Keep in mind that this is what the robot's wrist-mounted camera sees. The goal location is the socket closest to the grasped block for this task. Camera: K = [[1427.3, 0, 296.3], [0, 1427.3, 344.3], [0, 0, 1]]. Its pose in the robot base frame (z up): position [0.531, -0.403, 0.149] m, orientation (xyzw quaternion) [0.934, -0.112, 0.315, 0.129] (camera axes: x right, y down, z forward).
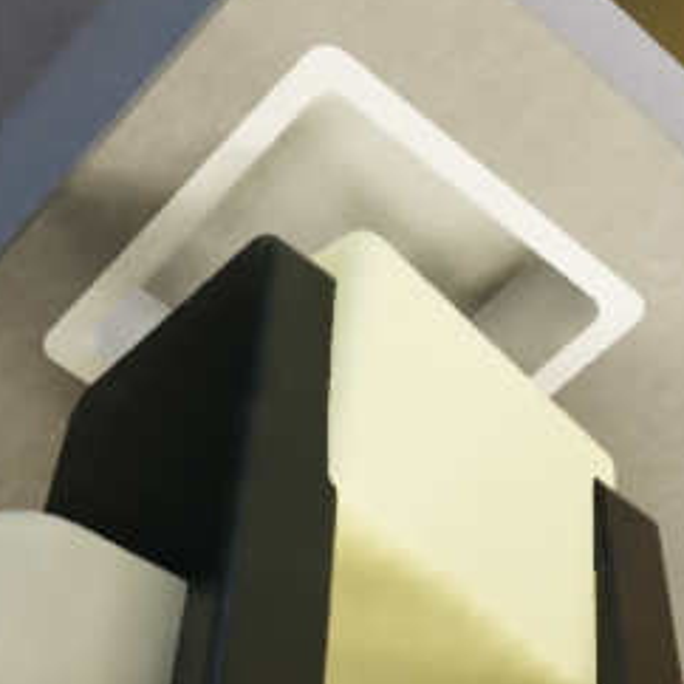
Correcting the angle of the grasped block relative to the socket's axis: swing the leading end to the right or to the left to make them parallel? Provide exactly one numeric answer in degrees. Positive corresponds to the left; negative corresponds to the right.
11
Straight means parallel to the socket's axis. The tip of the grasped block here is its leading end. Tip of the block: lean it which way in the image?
Left
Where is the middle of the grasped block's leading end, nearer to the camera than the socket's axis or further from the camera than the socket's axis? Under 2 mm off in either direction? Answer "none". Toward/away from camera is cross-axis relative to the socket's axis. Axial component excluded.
Further
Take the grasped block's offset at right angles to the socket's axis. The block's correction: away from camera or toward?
Toward the camera.
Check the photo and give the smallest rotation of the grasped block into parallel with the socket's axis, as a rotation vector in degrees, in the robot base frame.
[-9, 10, -3]
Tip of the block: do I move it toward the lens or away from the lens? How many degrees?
Away from the lens, 9°
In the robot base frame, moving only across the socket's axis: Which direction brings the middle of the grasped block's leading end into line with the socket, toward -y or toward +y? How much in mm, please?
3 mm +y
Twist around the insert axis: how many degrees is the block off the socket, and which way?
6°, clockwise
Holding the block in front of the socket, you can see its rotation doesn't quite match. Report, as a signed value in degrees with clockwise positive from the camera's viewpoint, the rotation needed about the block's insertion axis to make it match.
-6 degrees
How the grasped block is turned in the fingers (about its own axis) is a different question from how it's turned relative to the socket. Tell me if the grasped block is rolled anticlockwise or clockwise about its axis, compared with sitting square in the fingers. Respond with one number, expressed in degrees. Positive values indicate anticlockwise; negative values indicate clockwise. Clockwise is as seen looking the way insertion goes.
-7
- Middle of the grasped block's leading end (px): (350, 422)
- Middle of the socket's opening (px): (344, 327)
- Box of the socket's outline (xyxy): [79, 82, 608, 526]
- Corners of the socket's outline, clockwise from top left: (327, 82), (608, 310), (357, 526), (79, 345)
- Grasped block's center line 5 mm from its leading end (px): (342, 475)
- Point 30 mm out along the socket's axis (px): (377, 612)
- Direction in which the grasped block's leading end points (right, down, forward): [0.13, -0.70, 0.70]
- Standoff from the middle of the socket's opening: 8 mm
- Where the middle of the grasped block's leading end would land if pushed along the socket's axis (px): (343, 359)
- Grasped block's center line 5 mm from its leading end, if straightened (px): (355, 466)
